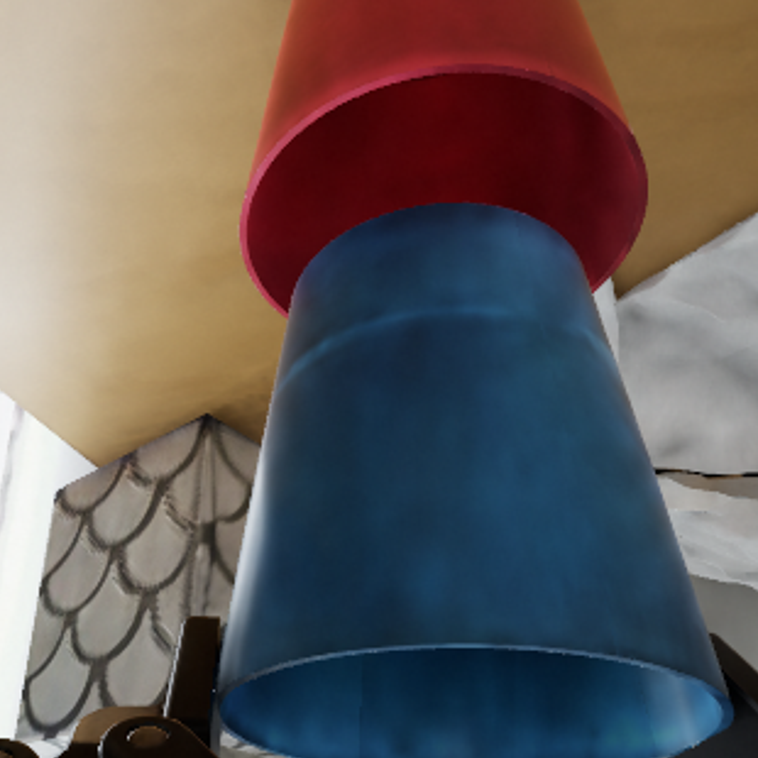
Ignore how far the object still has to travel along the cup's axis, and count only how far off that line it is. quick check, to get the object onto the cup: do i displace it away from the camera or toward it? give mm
toward the camera, 7.9 mm
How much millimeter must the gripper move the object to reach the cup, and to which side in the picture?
1.0 mm to the right
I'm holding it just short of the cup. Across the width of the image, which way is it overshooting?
To the left.
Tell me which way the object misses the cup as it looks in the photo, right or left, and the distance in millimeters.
Left, 1.0 millimeters
